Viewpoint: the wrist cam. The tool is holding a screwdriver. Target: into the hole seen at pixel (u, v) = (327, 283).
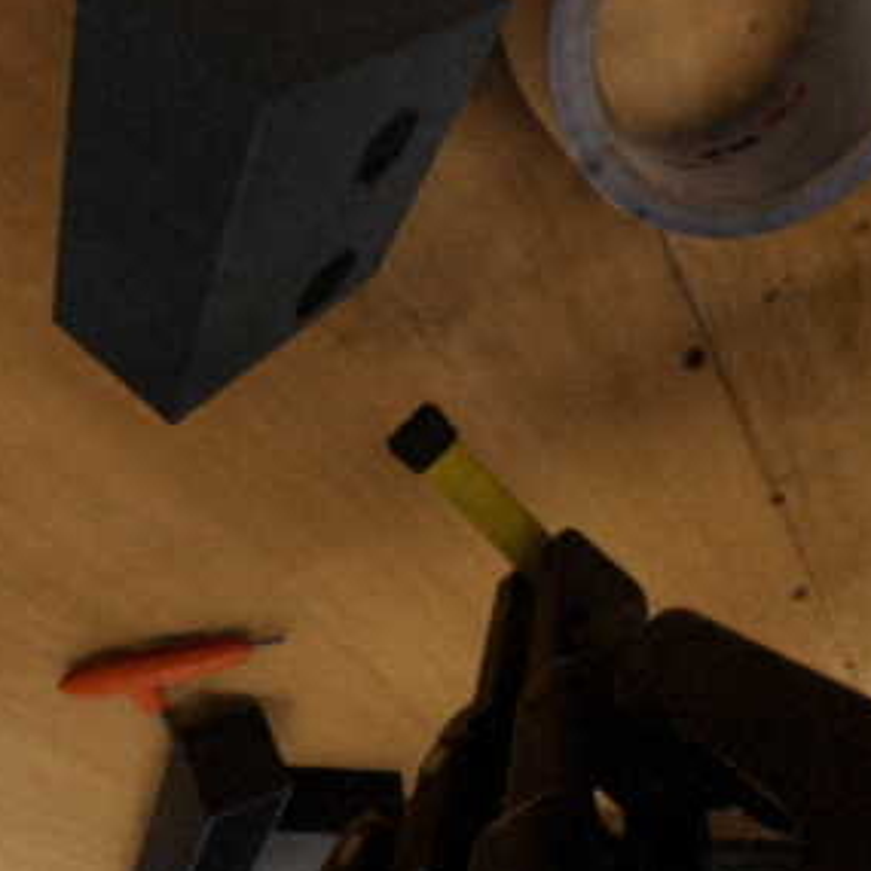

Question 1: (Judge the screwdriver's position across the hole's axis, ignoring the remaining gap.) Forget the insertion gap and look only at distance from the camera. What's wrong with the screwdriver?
Too close to the camera.
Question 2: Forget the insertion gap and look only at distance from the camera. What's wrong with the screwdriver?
Too close to the camera.
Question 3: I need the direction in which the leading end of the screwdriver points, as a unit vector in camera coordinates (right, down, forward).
[-0.70, -0.72, -0.04]
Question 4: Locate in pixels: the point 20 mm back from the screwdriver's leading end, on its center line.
(479, 496)
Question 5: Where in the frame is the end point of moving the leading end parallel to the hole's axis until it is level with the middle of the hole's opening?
(279, 313)
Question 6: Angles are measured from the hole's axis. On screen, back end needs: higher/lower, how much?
Higher, 5°
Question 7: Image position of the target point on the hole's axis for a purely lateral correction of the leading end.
(445, 383)
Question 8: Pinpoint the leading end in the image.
(406, 421)
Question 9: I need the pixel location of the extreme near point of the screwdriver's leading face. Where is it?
(406, 423)
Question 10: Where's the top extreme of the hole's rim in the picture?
(356, 249)
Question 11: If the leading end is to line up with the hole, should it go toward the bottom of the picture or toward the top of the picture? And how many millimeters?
11 mm up
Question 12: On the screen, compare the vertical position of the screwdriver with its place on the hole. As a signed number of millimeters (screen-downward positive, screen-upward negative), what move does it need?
-11 mm
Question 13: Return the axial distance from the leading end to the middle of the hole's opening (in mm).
32
